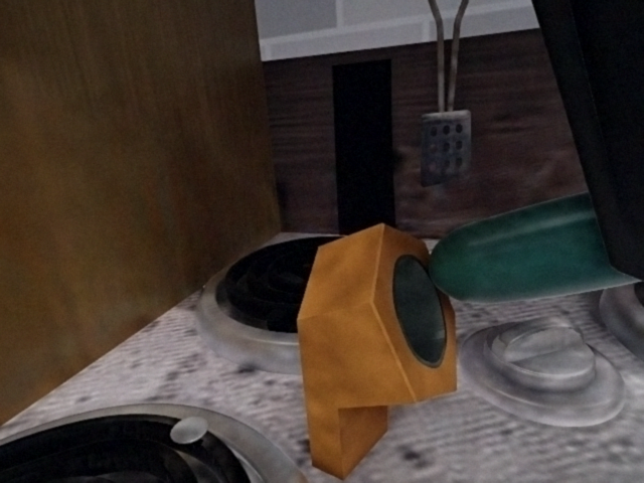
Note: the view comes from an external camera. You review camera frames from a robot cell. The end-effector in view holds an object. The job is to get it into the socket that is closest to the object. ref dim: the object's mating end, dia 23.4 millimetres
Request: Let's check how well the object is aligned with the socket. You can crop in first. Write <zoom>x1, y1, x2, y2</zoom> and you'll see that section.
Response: <zoom>364, 150, 644, 430</zoom>
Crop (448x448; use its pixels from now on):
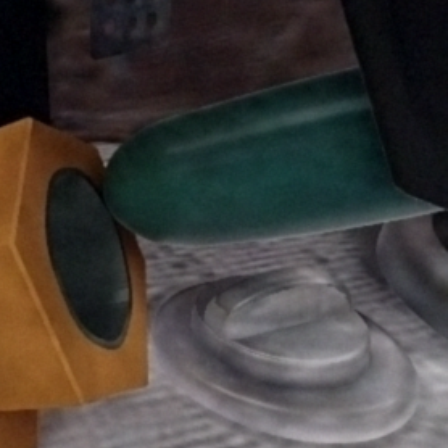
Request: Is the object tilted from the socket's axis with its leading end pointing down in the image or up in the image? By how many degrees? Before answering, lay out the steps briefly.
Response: Leading end at (106, 196)
30 mm back along its center line: (284, 158)
If it were straight, that would be at (280, 149)
The difference has a component of 8.7 px down in the image
At about 6.31 px/mm, that's 8.7 / 6.31 = 1.4 mm
Its back end leans asin(1.4 / 30) = 3° that way, so its leading end points up in the image
=> 3 degrees up
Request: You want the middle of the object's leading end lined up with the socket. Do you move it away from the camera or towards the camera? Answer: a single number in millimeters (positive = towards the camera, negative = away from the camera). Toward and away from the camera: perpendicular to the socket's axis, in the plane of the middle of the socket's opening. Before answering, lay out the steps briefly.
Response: Leading end at (106, 196), socket at (92, 254)
Gap along the axis ≈ 0.7 mm
Pushed straight in, it lands at (102, 197)
Its miss has a component of 26.0 px away from the camera
Scale that way ≈ 2.14 px/mm
Offset = 26.0 / 2.14 = 12.1 mm
=> 12.1
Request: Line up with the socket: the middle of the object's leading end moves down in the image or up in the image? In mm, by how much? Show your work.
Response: Leading end at (106, 196), socket at (92, 254)
Gap along the axis ≈ 0.7 mm
Pushed straight in, it lands at (102, 197)
Its miss has a component of 52.6 px up in the image
Scale that way ≈ 5.69 px/mm
Offset = 52.6 / 5.69 = 9.2 mm
=> 9.2 mm down
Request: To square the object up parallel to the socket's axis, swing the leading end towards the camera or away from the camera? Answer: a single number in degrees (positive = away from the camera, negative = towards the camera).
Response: 2
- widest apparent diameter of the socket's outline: 172 px
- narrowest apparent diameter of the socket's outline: 67 px
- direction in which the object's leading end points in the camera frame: [-0.81, 0.25, 0.54]
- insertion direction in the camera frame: [-0.77, 0.29, 0.56]
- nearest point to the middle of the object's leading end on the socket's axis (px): (95, 253)
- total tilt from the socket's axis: 3 degrees
